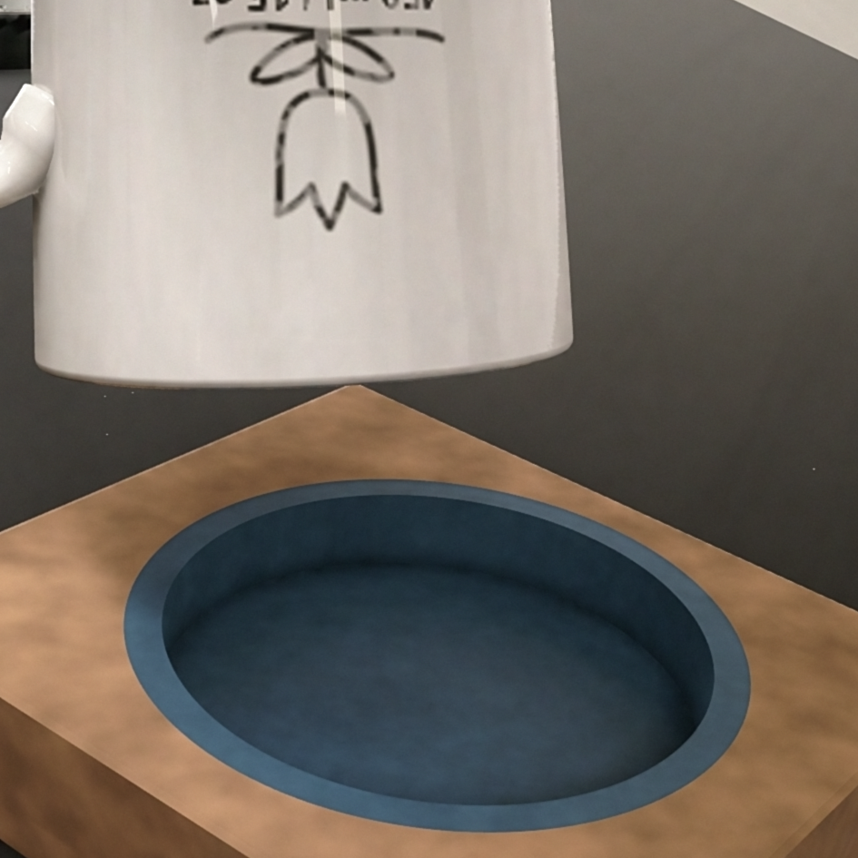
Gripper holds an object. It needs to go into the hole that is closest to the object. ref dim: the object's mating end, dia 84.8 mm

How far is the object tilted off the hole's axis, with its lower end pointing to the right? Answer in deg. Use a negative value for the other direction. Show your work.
Lower end at (307, 354)
50 mm back along its center line: (293, 34)
If it were straight, that would be at (336, 47)
The difference has a component of 50.2 px to the left
At about 6.64 px/mm, that's 50.2 / 6.64 = 7.6 mm
Its top leans asin(7.6 / 50) = 9° that way, so its lower end points to the right
Final answer: 9
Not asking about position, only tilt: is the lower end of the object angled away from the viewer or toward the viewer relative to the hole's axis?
toward
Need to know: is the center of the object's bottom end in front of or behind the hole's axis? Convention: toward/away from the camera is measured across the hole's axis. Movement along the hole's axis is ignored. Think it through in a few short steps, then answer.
Lower end at (307, 354), hole at (441, 630)
Gap along the axis ≈ 33.7 mm
Pushed straight in, it lands at (290, 536)
Its miss has a component of 76.7 px away from the viewer
Scale that way ≈ 3.23 px/mm
Offset = 76.7 / 3.23 = 23.7 mm
Final answer: behind
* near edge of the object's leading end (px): (275, 392)
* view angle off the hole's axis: 57°
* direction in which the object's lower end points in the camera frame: [0.03, 0.98, 0.17]
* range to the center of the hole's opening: 29.3 cm
